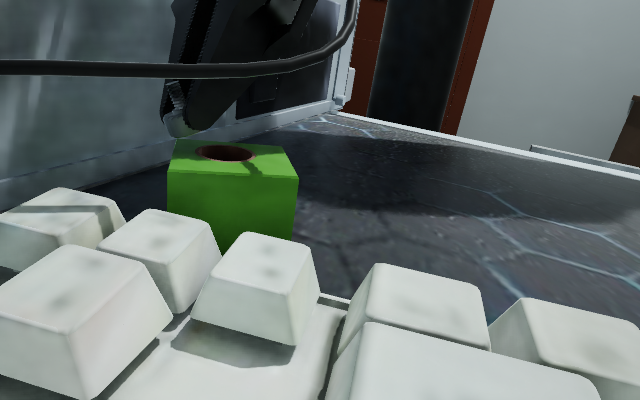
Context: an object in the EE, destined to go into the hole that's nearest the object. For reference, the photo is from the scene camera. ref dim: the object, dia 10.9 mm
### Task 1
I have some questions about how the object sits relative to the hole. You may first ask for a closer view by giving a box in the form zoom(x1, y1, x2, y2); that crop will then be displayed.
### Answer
zoom(60, 10, 300, 250)
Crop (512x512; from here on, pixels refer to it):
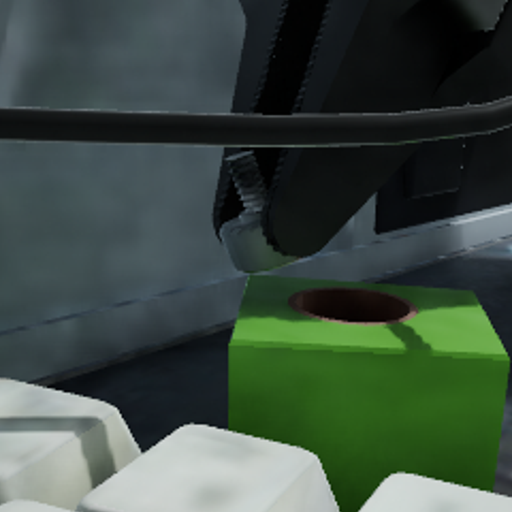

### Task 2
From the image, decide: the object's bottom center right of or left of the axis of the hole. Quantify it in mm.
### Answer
Left, 9 mm

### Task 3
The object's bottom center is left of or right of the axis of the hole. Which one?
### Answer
Left

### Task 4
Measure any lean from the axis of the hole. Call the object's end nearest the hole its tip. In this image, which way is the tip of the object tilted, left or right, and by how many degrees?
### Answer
Right, 22 degrees

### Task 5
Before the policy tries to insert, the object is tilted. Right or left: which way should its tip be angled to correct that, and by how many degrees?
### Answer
Left, 22 degrees

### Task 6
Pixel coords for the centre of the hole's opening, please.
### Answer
[354, 305]

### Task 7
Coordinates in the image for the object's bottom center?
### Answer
[278, 256]

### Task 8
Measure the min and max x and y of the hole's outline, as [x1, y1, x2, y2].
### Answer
[296, 288, 410, 322]

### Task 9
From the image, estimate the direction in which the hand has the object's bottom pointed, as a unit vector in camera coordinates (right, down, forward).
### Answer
[0.22, 0.85, 0.47]

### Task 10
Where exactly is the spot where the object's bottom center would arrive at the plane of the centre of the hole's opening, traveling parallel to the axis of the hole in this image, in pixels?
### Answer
[277, 298]

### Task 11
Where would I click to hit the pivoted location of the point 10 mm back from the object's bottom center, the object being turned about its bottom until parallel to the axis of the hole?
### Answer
[280, 175]

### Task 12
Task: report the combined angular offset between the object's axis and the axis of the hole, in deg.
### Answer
22 degrees
